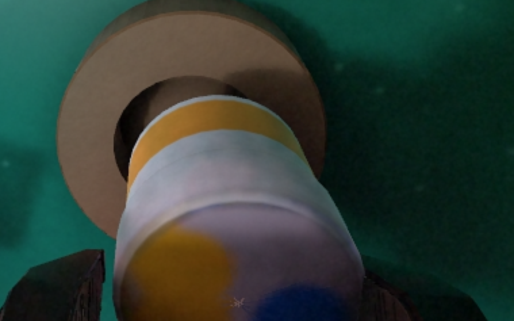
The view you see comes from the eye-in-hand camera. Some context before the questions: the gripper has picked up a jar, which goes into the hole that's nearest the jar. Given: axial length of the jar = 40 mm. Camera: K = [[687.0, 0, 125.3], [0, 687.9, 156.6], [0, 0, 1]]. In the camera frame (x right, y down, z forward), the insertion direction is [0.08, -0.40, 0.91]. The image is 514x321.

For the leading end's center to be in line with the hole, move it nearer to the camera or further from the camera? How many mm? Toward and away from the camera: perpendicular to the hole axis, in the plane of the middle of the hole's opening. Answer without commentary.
4 mm further

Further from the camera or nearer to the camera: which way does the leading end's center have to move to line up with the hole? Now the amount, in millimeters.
4 mm further

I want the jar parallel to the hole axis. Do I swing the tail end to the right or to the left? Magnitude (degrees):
1 degree left

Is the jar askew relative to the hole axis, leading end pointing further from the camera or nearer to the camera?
nearer

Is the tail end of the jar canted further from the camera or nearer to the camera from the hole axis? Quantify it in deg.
2 degrees further

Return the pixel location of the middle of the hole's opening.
(189, 146)

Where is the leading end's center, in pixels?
(215, 170)

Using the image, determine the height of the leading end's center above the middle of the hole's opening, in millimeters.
22

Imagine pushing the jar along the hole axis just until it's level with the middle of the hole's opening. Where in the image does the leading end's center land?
(211, 128)

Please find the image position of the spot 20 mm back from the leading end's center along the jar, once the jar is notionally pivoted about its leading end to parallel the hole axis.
(219, 223)

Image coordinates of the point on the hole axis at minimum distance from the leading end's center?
(190, 191)
